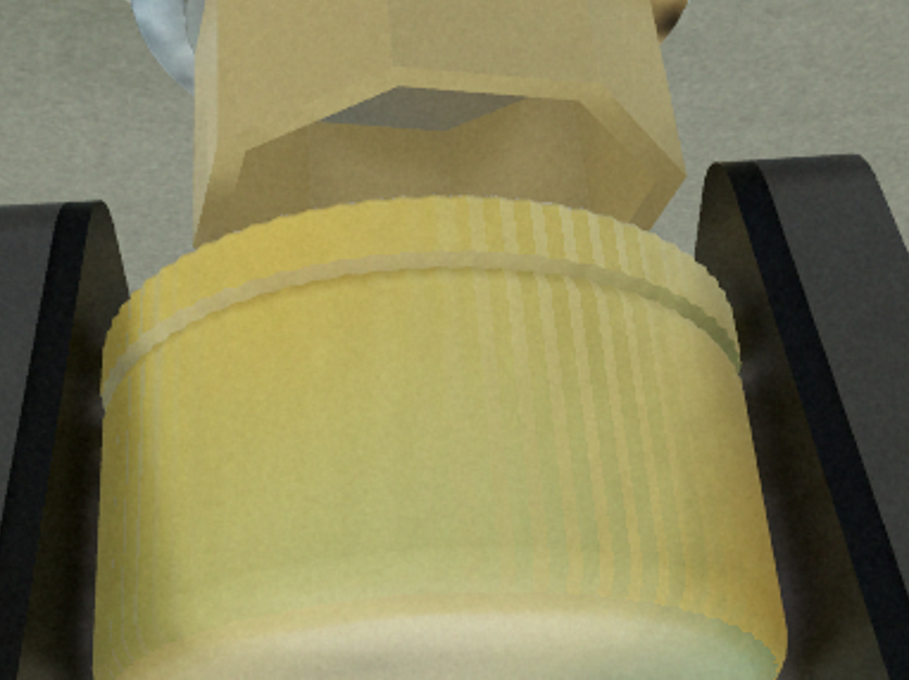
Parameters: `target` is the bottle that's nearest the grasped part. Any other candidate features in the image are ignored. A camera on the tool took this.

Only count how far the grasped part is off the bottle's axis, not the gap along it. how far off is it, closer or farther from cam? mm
farther, 2 mm

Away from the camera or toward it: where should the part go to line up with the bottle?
Toward it

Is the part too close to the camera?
No.

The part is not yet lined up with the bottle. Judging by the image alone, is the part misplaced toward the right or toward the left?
Toward the left
